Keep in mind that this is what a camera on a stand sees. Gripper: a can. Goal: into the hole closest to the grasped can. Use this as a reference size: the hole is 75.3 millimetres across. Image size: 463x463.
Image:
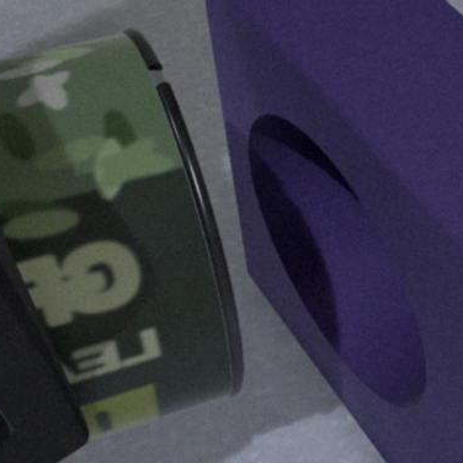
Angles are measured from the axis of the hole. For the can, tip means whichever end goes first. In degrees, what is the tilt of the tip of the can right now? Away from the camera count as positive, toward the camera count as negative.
-3.1°
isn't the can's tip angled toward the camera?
yes
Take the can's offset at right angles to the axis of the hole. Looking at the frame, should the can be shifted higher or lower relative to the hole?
Lower
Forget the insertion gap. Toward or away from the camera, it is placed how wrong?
Too much toward the camera
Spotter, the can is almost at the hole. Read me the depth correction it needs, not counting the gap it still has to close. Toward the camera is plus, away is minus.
-24.0 mm
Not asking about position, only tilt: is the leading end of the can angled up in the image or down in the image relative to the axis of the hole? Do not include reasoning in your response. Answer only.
down
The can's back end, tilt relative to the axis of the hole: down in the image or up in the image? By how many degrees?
10.4 deg up
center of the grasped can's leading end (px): [183, 214]
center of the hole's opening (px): [330, 264]
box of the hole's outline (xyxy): [248, 114, 426, 408]
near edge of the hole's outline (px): [387, 246]
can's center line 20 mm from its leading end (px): [81, 242]
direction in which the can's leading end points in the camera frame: [0.92, -0.27, 0.27]
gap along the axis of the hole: 30.0 mm
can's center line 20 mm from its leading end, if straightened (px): [89, 259]
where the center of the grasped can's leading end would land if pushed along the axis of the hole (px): [314, 152]
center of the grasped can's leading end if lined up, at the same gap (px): [214, 324]
